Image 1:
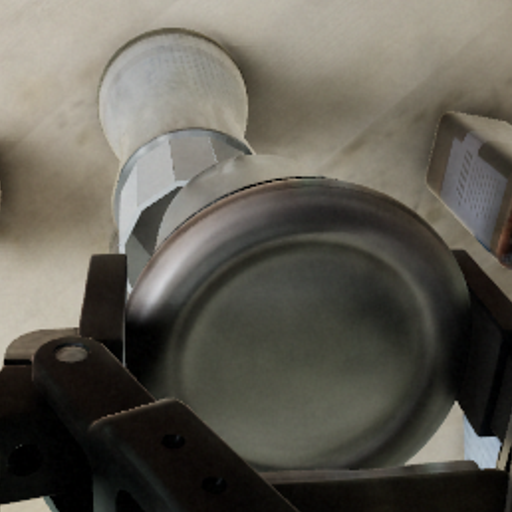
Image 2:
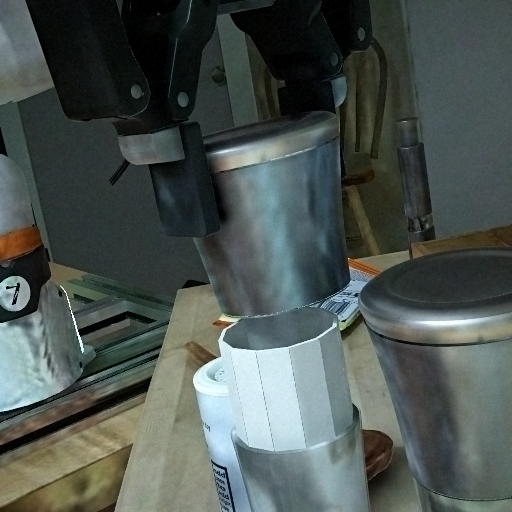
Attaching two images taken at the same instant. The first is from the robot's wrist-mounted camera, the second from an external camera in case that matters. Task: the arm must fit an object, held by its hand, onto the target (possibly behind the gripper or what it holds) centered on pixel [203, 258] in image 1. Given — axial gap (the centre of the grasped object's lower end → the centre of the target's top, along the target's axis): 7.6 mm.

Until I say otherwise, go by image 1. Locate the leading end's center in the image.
[256, 251]

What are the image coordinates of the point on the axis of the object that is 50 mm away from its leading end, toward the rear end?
[294, 340]

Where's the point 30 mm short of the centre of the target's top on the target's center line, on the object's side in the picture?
[214, 314]

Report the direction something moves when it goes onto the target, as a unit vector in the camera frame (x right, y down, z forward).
[0.05, -0.37, 0.93]

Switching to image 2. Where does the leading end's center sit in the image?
[285, 295]

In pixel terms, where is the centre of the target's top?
[278, 327]

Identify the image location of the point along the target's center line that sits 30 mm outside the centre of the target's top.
[263, 246]

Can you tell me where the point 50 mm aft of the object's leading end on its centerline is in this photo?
[253, 161]

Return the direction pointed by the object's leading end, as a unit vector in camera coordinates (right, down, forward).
[0.23, 0.95, 0.20]

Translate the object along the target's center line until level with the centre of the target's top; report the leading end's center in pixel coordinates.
[289, 314]

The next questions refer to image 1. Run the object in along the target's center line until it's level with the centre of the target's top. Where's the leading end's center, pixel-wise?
[252, 239]

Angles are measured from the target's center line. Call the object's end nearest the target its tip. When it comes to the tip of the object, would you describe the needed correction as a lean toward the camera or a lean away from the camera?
Toward

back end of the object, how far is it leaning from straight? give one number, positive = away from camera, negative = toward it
-4°

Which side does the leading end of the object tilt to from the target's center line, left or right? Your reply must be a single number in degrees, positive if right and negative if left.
-1

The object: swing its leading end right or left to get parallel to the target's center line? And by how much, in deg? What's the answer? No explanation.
right, 1°

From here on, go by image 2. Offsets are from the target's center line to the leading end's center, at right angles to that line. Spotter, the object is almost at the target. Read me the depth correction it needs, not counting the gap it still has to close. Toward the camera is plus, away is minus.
+12 mm
